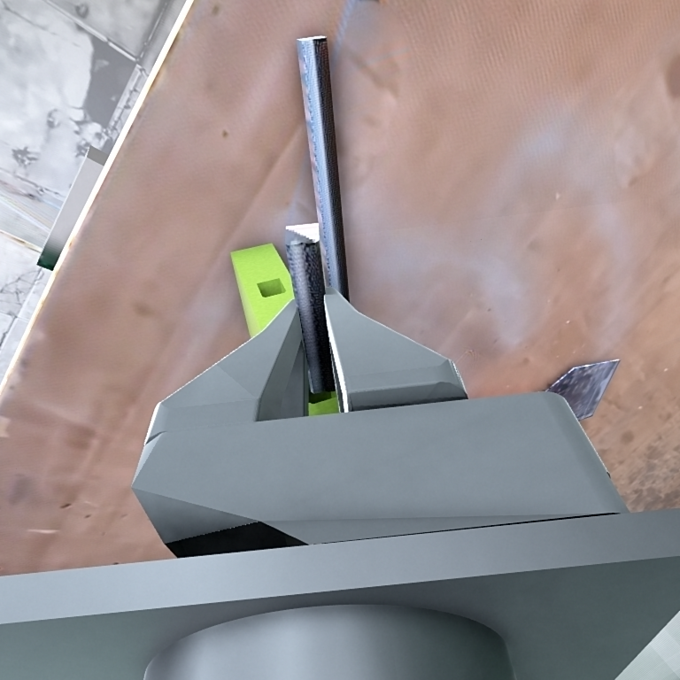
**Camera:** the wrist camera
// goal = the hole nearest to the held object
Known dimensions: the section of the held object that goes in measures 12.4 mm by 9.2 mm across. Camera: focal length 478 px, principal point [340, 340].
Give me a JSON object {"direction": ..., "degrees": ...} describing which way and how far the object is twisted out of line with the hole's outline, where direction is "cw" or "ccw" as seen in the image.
{"direction": "cw", "degrees": 16.5}
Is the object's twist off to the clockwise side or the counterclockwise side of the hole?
clockwise
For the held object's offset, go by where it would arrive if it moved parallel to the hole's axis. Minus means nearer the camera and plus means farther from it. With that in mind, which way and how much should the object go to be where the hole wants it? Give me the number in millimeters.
-1.5 mm
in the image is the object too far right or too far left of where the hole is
too far right
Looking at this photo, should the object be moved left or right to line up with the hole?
It should be moved left.
